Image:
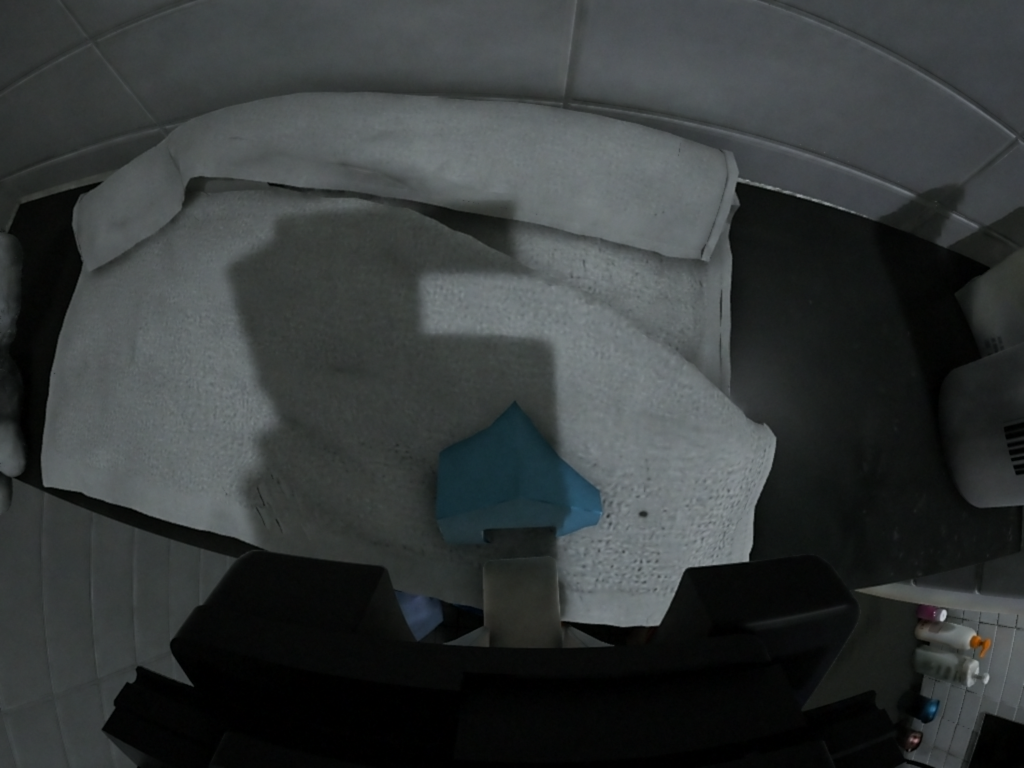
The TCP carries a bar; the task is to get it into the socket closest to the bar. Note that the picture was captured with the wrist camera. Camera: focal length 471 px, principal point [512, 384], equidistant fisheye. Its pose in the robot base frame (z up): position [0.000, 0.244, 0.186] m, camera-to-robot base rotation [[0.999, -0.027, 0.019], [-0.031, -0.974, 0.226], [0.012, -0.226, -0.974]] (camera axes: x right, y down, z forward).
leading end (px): [520, 561]
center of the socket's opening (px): [519, 535]
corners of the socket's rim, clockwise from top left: [480, 528], [558, 525], [555, 540], [483, 543]
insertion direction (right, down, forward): [-0.03, -0.77, 0.64]
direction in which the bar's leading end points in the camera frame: [-0.03, -0.77, 0.63]
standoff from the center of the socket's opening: 11.6 mm
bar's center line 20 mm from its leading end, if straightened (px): [522, 615]
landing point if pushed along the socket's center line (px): [519, 532]

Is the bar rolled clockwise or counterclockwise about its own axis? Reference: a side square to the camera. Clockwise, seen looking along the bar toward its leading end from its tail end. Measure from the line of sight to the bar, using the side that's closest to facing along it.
counterclockwise

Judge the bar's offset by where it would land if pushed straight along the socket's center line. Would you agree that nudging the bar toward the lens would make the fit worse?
Yes

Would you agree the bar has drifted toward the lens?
Yes

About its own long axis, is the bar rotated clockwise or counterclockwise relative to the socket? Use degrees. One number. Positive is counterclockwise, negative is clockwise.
7

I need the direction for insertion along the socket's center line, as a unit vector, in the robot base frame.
[0.00, 0.90, -0.44]

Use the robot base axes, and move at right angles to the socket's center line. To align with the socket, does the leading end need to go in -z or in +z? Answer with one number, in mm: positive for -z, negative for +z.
3.0

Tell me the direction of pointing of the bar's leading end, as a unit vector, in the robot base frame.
[0.00, 0.90, -0.44]

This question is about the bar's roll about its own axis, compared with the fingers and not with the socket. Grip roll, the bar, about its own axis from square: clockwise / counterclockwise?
counterclockwise

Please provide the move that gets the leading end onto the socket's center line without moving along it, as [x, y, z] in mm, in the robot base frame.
[0.0, -1.5, -3.0]
